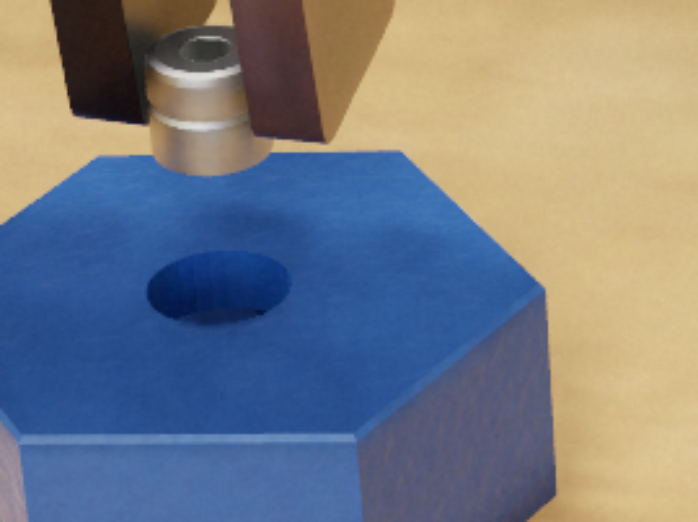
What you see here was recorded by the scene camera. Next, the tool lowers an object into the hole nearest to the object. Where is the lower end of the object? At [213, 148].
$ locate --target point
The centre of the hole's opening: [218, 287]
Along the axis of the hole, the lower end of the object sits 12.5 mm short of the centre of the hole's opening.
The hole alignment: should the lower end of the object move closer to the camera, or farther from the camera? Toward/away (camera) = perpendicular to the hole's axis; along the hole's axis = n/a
closer
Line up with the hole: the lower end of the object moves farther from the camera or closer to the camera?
closer
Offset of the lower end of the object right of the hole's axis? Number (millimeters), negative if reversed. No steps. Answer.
0.6
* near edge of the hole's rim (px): [222, 324]
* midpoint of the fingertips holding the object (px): [238, 62]
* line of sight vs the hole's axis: 60°
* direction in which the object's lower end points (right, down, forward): [0.10, 0.86, 0.50]
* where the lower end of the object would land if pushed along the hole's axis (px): [224, 268]
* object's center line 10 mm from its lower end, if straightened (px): [204, 50]
